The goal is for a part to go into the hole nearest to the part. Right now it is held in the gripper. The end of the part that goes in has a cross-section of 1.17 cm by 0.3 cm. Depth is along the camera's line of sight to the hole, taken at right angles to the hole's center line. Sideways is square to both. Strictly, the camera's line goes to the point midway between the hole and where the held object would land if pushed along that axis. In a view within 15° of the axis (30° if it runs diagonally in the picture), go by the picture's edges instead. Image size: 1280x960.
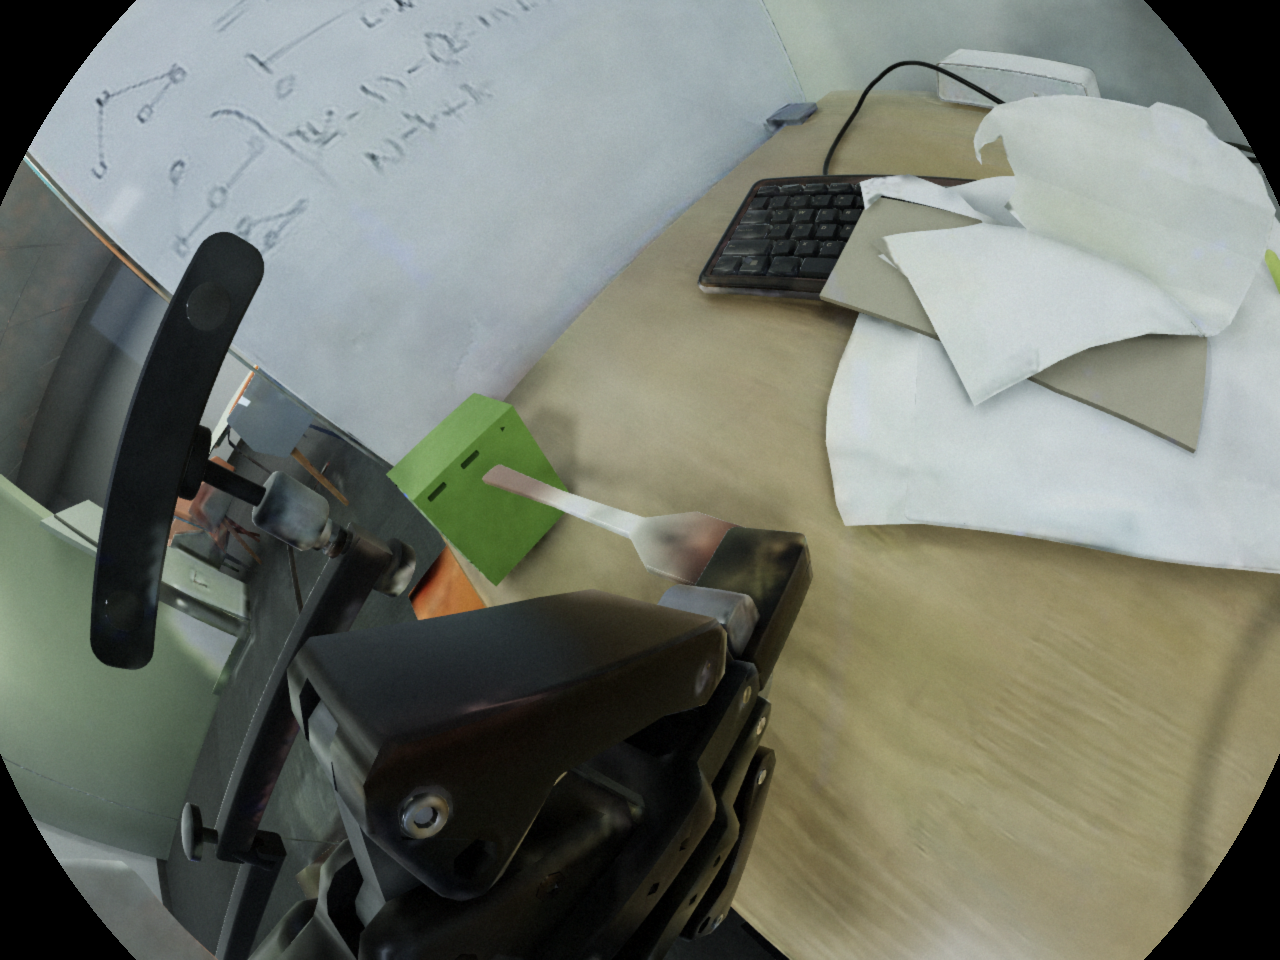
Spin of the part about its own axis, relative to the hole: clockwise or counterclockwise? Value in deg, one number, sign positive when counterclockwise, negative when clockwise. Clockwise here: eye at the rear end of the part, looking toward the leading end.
-5.5
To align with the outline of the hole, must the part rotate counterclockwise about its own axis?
Yes
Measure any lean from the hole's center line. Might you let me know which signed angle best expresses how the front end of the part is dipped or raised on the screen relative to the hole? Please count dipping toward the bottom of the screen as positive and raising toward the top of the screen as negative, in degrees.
+4.1°
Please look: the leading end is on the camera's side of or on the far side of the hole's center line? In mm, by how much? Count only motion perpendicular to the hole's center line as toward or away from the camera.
3.3 mm to the camera's side
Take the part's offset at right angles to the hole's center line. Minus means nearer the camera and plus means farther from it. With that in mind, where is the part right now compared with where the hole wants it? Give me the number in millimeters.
-3.3 mm
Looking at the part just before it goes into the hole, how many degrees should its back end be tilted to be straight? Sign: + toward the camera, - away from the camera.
-6.1°
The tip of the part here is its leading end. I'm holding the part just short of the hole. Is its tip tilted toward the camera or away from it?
Away from the camera.
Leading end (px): (490, 472)
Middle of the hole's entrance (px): (470, 459)
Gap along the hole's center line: 28.7 mm
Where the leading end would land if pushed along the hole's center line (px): (464, 457)
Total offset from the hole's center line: 3.4 mm
